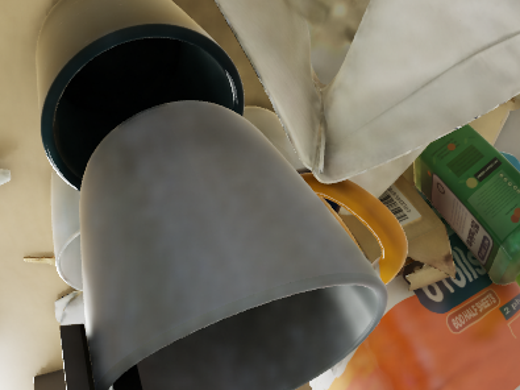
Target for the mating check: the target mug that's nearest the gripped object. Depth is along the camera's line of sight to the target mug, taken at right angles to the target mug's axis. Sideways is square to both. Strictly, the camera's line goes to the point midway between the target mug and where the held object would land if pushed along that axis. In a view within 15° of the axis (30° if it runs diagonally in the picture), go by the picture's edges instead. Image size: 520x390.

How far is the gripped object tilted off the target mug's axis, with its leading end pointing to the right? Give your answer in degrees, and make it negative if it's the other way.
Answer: 1
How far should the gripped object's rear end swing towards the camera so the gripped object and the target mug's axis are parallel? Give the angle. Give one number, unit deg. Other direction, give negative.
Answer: 0
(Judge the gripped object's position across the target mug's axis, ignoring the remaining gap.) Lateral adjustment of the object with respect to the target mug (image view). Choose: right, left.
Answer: Left
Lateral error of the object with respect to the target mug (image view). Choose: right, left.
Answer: Right
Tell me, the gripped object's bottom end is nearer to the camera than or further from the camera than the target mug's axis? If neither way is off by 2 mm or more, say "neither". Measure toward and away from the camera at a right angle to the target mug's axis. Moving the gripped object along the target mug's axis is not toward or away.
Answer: further
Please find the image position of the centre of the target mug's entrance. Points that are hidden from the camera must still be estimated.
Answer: [148, 127]
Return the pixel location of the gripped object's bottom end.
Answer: [174, 180]
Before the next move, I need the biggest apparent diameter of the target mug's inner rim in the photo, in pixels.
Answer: 190 px
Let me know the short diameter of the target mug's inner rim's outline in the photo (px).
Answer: 154 px
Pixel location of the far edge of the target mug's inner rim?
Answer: [176, 189]
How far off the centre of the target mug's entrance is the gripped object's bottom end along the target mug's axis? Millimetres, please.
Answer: 30 mm
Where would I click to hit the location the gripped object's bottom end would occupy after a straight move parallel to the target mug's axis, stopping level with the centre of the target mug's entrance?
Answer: [156, 139]
